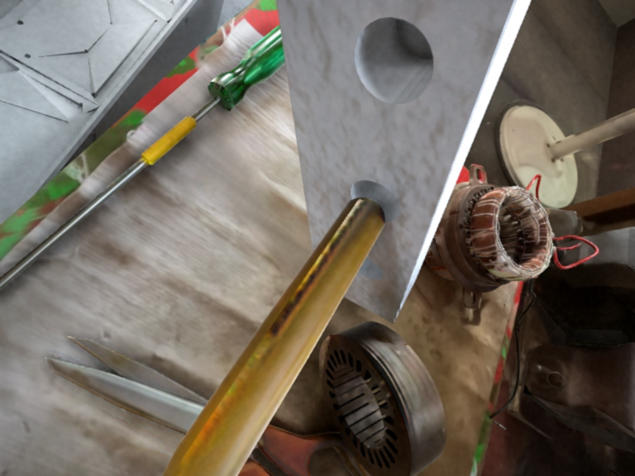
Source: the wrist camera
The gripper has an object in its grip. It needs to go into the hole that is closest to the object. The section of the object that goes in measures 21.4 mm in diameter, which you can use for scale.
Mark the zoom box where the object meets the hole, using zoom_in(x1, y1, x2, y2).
zoom_in(240, 120, 470, 350)
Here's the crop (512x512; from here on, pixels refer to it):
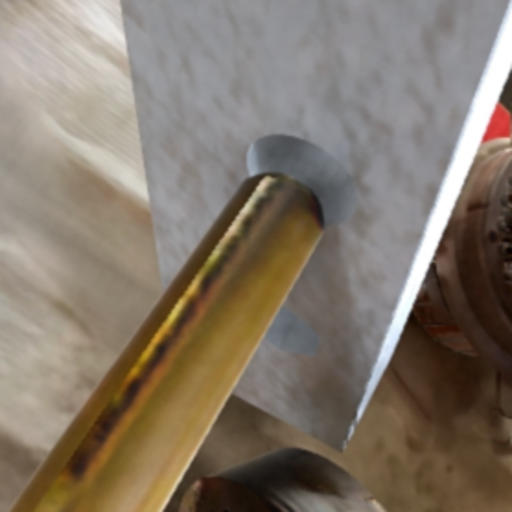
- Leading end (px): x=287, y=201
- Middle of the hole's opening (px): x=300, y=182
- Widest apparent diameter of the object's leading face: 87 px
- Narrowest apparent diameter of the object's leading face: 50 px
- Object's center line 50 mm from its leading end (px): x=163, y=383
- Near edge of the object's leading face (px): x=302, y=178
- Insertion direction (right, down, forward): [0.53, -0.72, 0.44]
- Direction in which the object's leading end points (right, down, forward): [0.53, -0.72, 0.44]
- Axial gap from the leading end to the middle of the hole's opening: 2.3 mm
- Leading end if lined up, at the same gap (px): x=295, y=189
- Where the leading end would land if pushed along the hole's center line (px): x=292, y=194
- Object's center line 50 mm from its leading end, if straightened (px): x=164, y=382

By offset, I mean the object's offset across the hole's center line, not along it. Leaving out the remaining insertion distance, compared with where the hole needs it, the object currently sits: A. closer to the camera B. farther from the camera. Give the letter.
B

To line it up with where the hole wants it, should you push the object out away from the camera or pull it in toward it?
Pull in

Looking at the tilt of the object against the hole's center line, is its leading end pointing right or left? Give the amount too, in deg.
0 degrees

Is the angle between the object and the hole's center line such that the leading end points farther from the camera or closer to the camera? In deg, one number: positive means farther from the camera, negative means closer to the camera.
0
